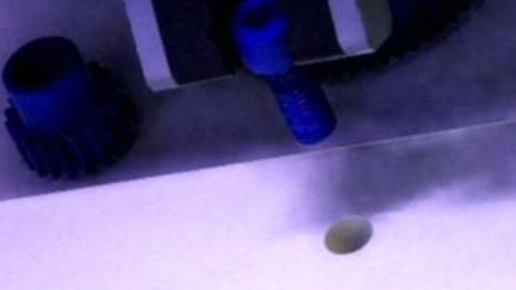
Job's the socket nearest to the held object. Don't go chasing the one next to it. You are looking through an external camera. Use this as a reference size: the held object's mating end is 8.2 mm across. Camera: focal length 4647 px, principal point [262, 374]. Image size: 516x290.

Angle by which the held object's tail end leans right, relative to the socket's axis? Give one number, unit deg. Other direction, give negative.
-1
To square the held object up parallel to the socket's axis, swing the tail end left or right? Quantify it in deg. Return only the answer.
right, 1°
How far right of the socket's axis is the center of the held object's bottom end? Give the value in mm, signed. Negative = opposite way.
2.6
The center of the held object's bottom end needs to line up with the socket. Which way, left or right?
left
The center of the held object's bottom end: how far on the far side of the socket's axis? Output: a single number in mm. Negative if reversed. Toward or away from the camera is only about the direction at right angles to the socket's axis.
2.0
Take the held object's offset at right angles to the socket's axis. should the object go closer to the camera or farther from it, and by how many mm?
closer to the camera, 2.0 mm
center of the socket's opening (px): [348, 234]
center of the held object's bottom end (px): [314, 127]
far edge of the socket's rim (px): [341, 219]
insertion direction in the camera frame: [0.32, 0.64, 0.70]
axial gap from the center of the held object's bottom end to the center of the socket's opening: 24.9 mm
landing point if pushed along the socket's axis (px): [358, 221]
